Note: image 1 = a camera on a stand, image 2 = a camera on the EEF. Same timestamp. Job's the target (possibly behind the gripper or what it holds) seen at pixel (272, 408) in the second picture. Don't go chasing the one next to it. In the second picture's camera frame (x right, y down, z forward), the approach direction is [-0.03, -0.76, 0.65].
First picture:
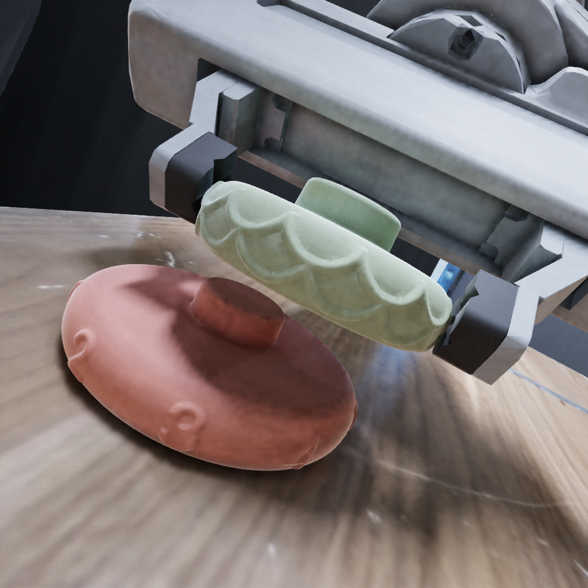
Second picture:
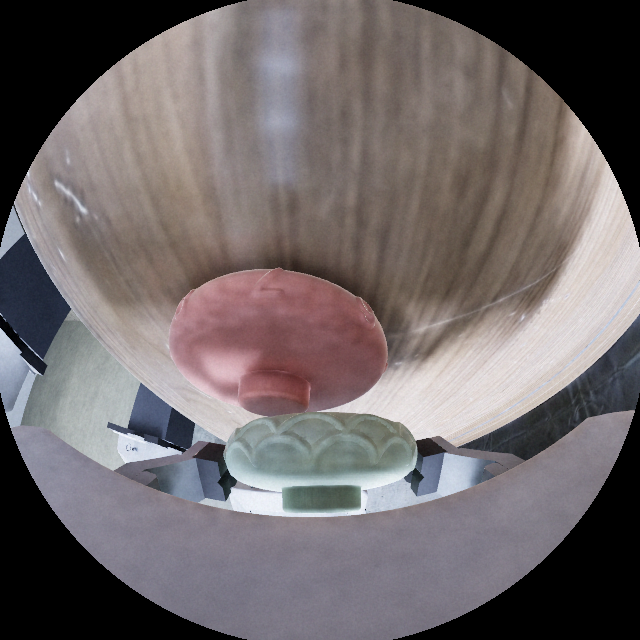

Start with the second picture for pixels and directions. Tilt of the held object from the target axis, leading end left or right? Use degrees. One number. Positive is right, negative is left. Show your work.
Leading end at (320, 443)
20 mm back along its center line: (321, 495)
If it were straight, that would be at (322, 495)
The difference has a component of 1.4 px left
At about 2.92 px/mm, that's 1.4 / 2.92 = 0.5 mm
Its tail end leans asin(0.5 / 20) = 1° that way, so its leading end points right
=> 1
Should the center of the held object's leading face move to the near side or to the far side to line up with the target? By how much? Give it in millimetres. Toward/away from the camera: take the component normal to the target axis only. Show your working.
The second picture: leading end at (320, 443), target at (272, 408)
The first picture: leading end at (306, 295), target at (246, 296)
Let g be the gap along the axis, d the offset away from the second picture's camera, and s the offset to the right in the second picture
s ≈ 17.3 mm
In the second picture it looks 12.3 mm out along the axis: 0.95 g + 0.31 d - 0.03 s = 12.3
In the first picture it looks 6.8 mm out along the axis: 0.96 g - 0.27 d - 0.1 s = 6.8
Solving: g = 11.0 mm, d = 7.6 mm
=> 7.6 mm to the near side
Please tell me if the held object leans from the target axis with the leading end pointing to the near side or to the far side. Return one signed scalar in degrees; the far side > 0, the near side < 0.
8
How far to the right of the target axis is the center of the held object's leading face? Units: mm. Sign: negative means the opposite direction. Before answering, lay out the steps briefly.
Leading end at (320, 443), target at (272, 408)
Gap along the axis ≈ 11.1 mm
Pushed straight on, it lands at (319, 415)
Its miss has a component of 46.7 px right
Scale that way ≈ 2.7 px/mm
Offset = 46.7 / 2.7 = 17.3 mm
=> 17.3
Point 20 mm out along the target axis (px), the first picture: (276, 233)
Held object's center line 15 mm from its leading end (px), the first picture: (334, 242)
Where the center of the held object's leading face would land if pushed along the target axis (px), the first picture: (287, 332)
